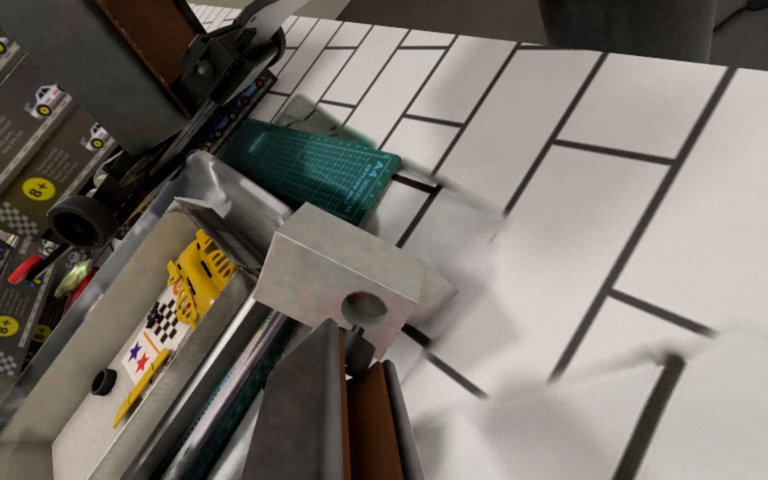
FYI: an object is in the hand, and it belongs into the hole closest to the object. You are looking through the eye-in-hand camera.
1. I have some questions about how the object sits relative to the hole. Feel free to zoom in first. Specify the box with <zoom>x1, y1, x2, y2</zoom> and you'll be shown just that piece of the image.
<zoom>310, 220, 460, 370</zoom>
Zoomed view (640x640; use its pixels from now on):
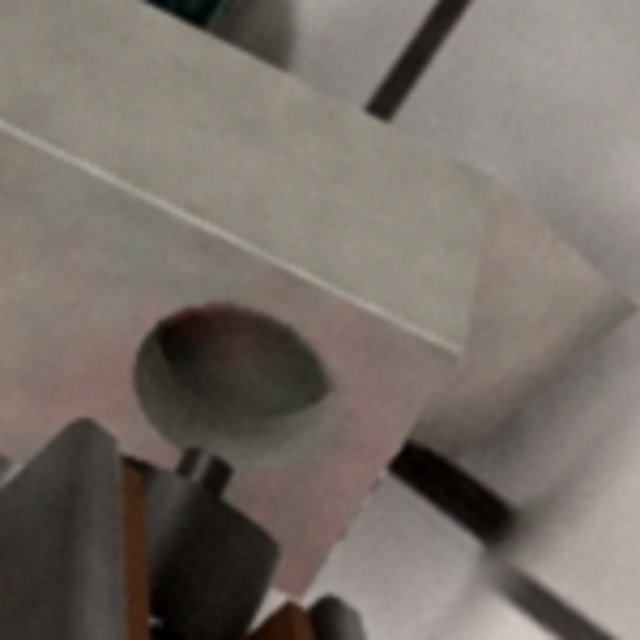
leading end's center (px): [210, 460]
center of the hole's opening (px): [232, 390]
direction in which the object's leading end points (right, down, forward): [0.43, -0.77, 0.47]
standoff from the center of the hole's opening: 18.5 mm
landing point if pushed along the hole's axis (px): [262, 320]
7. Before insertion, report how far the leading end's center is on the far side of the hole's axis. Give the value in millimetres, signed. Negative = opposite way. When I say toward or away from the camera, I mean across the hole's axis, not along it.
-8.0
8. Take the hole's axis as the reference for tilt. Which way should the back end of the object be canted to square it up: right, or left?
It should be canted right.
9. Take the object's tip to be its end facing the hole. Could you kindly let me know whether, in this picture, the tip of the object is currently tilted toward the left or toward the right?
The tip is tilted toward the right.
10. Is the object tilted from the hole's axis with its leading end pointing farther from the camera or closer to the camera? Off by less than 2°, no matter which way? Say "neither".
closer
